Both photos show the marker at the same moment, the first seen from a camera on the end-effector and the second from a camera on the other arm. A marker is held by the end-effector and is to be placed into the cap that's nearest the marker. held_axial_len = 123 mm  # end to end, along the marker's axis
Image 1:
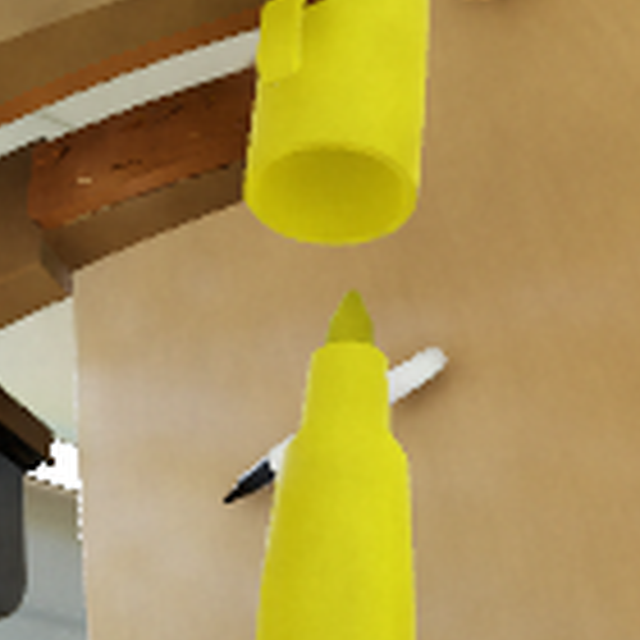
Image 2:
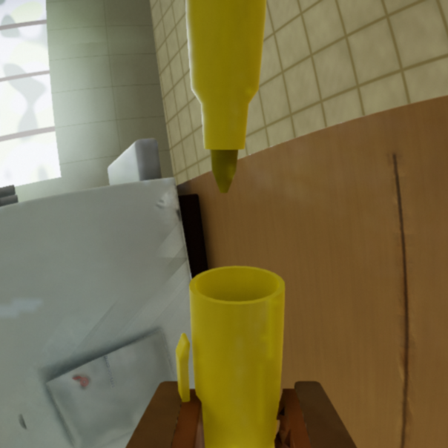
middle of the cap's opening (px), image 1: (330, 195)
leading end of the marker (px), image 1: (352, 293)
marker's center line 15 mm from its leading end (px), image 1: (343, 473)
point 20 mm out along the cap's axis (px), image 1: (311, 398)
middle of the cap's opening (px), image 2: (237, 283)
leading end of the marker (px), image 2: (223, 192)
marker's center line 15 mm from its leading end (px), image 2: (224, 81)
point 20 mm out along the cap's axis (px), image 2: (235, 134)
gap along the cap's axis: 12 mm
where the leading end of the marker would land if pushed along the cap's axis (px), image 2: (225, 275)
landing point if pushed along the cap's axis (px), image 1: (361, 177)
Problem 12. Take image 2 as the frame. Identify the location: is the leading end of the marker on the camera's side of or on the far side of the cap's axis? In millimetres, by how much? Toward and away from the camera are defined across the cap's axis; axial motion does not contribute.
3 mm to the far side
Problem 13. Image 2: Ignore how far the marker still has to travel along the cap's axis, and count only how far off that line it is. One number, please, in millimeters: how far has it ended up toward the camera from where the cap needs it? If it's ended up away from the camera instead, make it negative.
-3 mm
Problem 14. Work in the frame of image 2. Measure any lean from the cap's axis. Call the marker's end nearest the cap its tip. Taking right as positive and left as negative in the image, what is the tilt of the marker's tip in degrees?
-2°
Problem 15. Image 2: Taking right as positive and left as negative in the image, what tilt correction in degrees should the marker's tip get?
2°
